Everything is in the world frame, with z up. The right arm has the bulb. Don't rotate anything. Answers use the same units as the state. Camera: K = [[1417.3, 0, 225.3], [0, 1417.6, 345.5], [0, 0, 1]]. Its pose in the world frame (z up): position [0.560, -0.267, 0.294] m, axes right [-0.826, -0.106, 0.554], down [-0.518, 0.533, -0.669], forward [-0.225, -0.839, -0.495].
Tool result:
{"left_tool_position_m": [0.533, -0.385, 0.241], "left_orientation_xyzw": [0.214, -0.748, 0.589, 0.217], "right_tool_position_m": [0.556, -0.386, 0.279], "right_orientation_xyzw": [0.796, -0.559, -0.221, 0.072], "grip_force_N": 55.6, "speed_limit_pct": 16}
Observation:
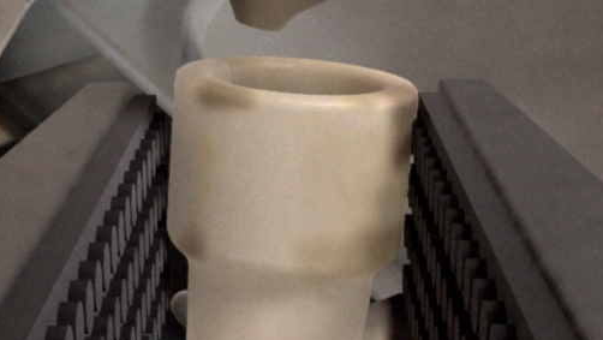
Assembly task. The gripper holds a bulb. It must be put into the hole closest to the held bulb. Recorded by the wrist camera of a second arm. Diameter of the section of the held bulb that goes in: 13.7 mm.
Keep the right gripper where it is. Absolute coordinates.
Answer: [0.556, -0.386, 0.279]
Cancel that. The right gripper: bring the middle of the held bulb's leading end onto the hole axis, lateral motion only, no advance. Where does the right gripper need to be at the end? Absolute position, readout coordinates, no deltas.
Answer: [0.553, -0.390, 0.280]
